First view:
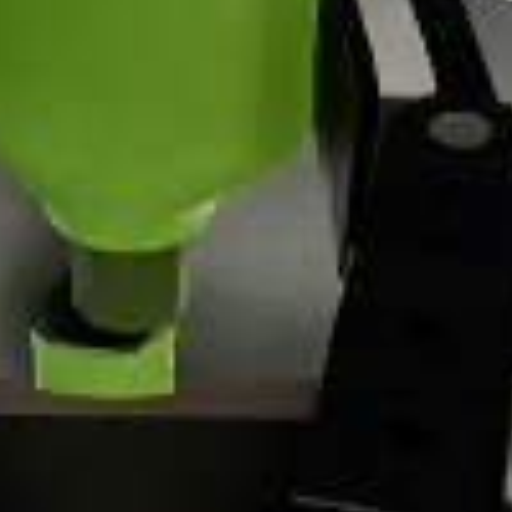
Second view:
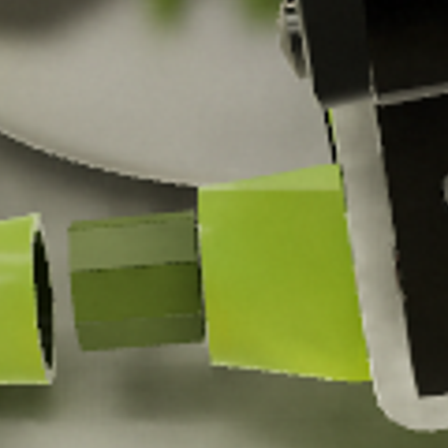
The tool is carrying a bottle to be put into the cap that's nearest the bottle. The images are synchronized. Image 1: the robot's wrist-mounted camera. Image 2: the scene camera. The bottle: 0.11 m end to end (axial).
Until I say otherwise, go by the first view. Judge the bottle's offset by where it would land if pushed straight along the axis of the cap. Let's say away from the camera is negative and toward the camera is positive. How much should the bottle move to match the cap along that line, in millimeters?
-3 mm
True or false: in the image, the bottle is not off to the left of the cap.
True
